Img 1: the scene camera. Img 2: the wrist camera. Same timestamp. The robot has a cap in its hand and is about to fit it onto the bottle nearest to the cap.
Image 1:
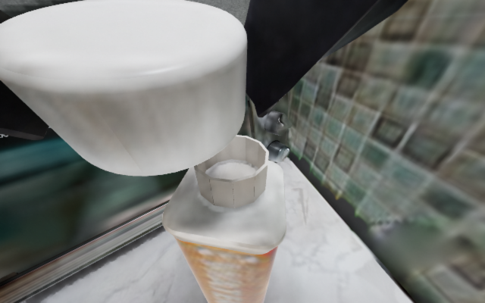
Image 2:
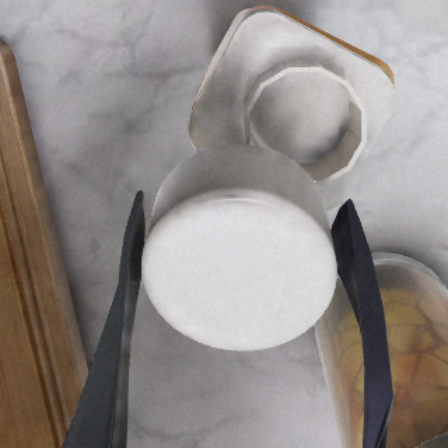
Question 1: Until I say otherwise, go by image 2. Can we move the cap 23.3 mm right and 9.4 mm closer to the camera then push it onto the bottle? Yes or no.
No. Swing the cap's back end 4° right and 15° closer to the camera, pivoting on its leading end. Then make that move, and guide it straight on.
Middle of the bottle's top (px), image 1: [231, 154]
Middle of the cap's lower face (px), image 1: [168, 111]
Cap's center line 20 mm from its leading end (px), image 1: [138, 24]
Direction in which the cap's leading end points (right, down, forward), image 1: [-0.06, 0.62, 0.78]
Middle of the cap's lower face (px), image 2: [239, 216]
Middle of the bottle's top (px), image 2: [305, 127]
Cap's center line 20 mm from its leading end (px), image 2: [239, 279]
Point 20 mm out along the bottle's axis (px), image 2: [315, 146]
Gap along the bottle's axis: 30.8 mm
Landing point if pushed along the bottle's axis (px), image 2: [237, 174]
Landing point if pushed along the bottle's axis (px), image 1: [190, 187]
